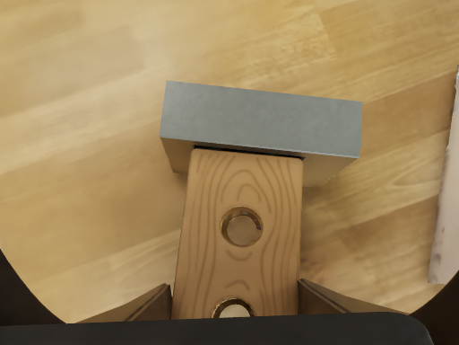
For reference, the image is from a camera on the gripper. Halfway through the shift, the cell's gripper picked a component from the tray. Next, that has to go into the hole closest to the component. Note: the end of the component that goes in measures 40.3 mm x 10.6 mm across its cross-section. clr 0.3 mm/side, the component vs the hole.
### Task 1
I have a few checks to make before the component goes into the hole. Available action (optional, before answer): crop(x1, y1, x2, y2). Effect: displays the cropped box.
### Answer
crop(120, 50, 380, 310)
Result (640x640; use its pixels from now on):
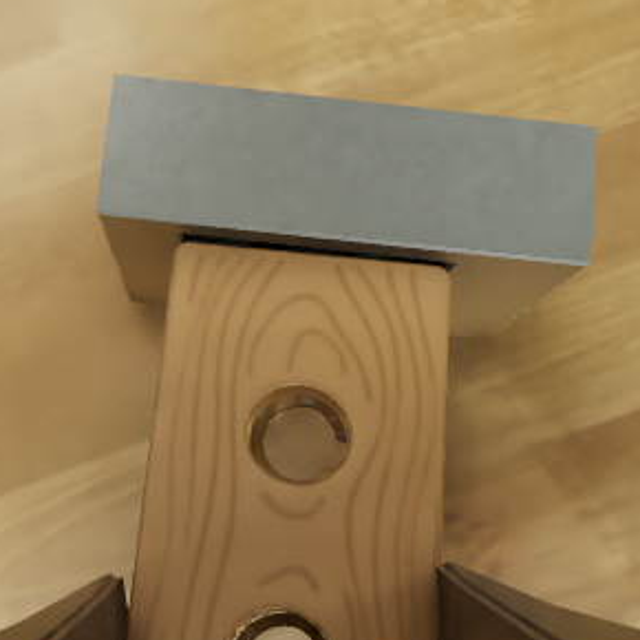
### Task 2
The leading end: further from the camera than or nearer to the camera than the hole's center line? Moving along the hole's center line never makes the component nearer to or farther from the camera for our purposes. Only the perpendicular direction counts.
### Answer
nearer
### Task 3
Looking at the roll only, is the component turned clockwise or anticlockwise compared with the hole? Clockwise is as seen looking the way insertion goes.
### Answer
anticlockwise
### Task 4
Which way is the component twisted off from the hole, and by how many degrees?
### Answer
Counterclockwise, 3.6°
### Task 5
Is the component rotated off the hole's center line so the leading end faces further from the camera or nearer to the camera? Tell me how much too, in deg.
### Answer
further, 7.2°
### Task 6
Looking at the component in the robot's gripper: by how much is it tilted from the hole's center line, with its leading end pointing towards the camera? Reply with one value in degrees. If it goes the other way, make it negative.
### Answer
-7.2
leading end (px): (311, 258)
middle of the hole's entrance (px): (315, 256)
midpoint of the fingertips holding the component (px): (271, 595)
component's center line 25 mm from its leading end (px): (297, 422)
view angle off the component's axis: 68.7°
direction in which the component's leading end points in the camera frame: [0.09, -0.94, 0.33]
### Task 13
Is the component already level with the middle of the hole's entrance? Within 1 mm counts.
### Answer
yes
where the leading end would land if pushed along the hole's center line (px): (312, 252)
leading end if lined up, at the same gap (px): (315, 262)
